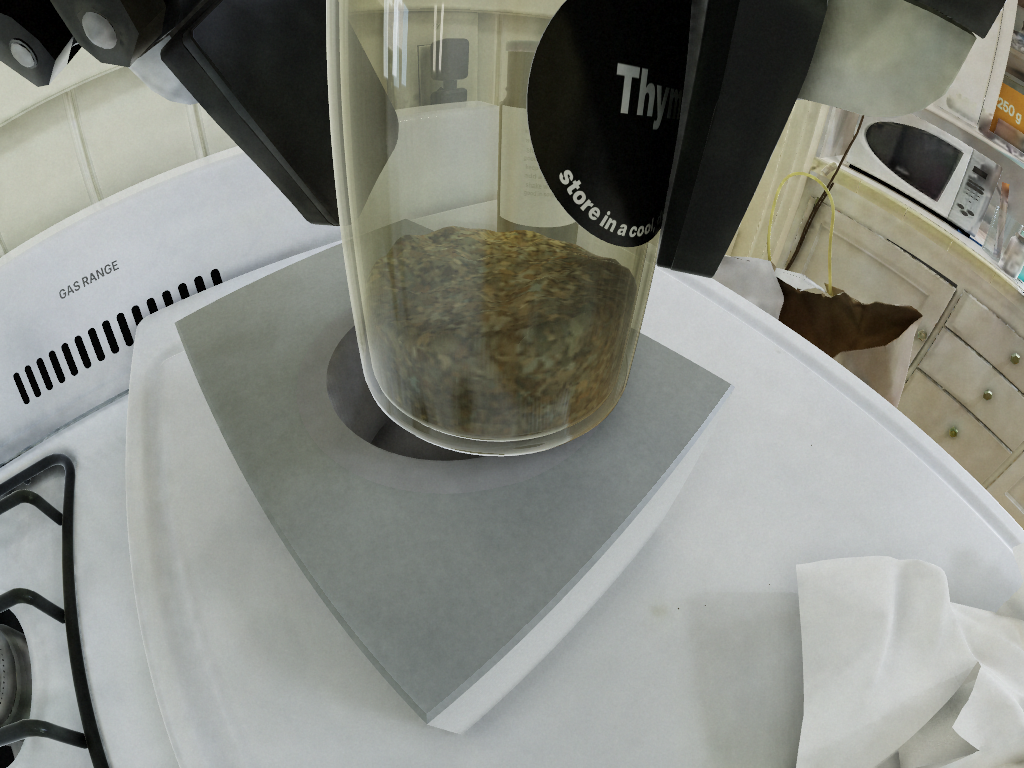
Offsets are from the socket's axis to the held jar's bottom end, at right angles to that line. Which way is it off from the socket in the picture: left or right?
Right
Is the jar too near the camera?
Yes
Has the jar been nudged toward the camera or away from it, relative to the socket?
Toward it
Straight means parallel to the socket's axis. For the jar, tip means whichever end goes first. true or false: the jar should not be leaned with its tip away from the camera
false
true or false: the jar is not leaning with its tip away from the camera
true
